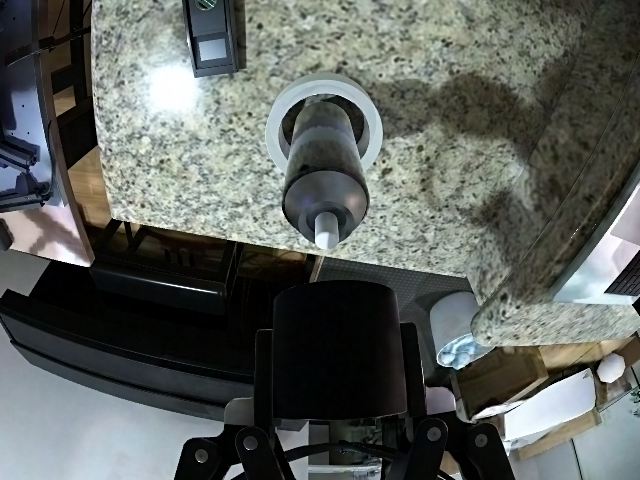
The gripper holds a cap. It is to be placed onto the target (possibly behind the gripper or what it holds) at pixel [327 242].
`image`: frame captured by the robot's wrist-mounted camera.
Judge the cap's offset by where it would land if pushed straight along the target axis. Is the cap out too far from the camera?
Yes
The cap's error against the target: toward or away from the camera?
Away
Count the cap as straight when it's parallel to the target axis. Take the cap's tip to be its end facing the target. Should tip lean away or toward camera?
away
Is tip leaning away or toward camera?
toward
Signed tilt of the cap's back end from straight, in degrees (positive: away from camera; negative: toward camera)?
+19°
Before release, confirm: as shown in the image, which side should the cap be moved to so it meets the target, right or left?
Left
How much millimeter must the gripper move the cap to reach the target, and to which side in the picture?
3 mm to the left
